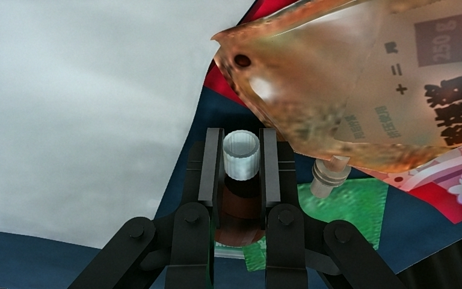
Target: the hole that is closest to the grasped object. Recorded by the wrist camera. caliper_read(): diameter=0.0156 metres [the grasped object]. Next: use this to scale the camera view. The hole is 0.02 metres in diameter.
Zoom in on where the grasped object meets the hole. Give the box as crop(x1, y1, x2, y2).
crop(170, 120, 270, 220)
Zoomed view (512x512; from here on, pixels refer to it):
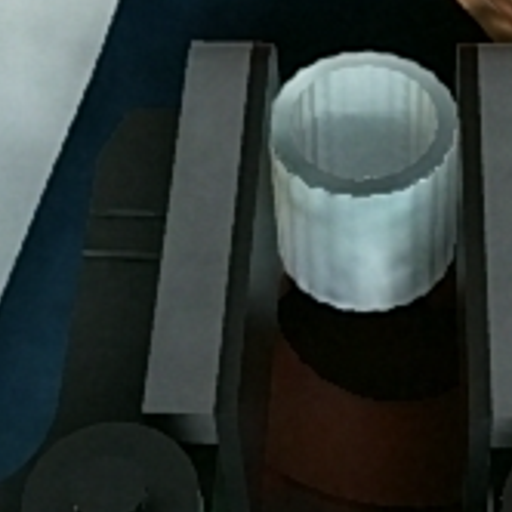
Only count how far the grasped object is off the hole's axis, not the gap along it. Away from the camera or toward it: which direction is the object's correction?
Toward the camera.
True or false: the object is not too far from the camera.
False
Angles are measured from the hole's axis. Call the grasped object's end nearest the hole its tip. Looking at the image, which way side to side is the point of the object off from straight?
Right
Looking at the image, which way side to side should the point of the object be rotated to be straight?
Left
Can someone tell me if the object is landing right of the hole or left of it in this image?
It's landing left of it.
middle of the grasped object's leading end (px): [367, 242]
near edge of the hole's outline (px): [351, 393]
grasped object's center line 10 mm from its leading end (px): [364, 171]
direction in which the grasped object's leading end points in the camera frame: [0.04, 0.64, 0.77]
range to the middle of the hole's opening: 17.5 cm
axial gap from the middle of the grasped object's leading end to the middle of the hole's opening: 5.5 mm
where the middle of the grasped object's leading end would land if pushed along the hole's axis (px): [354, 277]
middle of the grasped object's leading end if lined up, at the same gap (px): [397, 269]
